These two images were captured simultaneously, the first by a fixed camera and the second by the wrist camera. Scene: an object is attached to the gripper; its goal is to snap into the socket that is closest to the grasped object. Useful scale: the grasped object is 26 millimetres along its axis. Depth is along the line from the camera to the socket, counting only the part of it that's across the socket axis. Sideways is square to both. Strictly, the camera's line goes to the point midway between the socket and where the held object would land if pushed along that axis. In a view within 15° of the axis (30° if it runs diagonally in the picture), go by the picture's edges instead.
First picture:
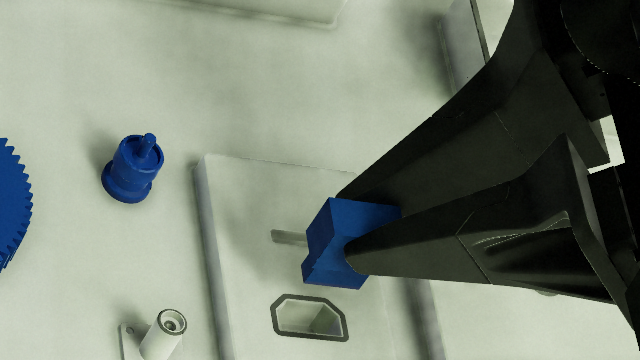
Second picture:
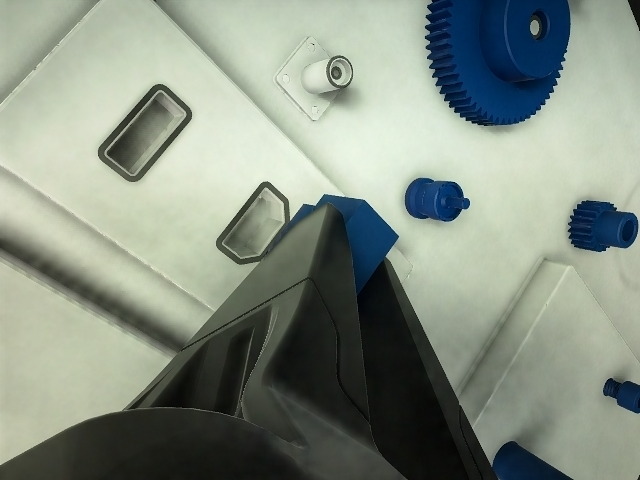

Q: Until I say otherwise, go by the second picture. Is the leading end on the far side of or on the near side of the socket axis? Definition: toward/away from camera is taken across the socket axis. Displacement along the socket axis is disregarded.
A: Far side

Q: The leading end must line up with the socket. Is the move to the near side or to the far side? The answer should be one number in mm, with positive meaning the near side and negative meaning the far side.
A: 2.4
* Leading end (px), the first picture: [329, 274]
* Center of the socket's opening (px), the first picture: [308, 317]
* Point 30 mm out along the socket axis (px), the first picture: [351, 256]
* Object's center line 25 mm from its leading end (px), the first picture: [366, 222]
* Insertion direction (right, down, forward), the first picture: [-0.39, 0.59, 0.71]
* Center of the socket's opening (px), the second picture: [258, 227]
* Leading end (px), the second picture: [294, 239]
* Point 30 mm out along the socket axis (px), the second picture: [309, 245]
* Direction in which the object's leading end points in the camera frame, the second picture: [-0.49, -0.15, 0.86]
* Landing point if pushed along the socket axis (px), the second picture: [266, 229]
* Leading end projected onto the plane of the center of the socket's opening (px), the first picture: [304, 310]
